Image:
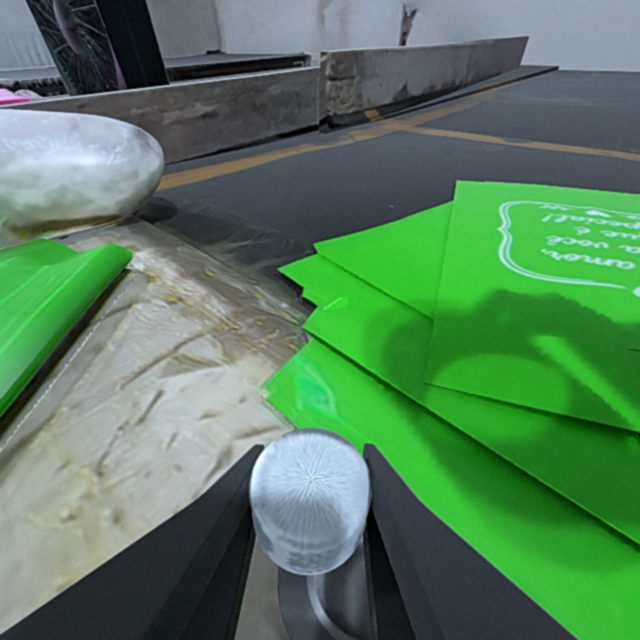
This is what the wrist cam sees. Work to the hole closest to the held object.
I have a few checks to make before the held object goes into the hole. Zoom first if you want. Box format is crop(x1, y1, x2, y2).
crop(140, 340, 440, 640)
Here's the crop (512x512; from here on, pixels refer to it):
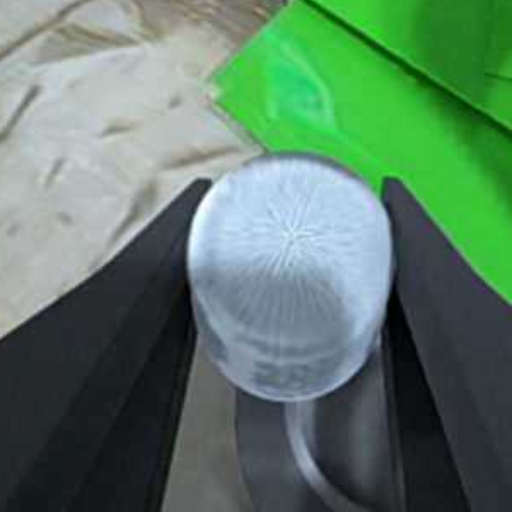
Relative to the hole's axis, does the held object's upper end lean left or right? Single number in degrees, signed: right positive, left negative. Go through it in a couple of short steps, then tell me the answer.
Leading end at (290, 286)
10 mm back along its center line: (290, 259)
If it were straight, that would be at (286, 258)
The difference has a component of 4.2 px right
At about 6.46 px/mm, that's 4.2 / 6.46 = 0.7 mm
Its upper end leans asin(0.7 / 10) = 4° that way, so its leading end points left
So: 4
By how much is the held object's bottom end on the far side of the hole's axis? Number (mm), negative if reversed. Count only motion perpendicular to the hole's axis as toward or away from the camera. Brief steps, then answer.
Leading end at (290, 286), hole at (382, 396)
Gap along the axis ≈ 31.4 mm
Pushed straight in, it lands at (297, 352)
Its miss has a component of 39.3 px to the far side
Scale that way ≈ 6.03 px/mm
Offset = 39.3 / 6.03 = 6.5 mm
So: 6.5
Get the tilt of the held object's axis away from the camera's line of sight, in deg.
21°
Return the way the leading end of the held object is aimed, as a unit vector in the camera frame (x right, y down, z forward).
[-0.03, 0.76, 0.65]
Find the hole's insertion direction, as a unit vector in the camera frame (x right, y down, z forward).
[0.03, 0.77, 0.64]
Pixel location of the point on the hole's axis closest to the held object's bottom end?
(393, 335)
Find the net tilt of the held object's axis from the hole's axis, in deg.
4°
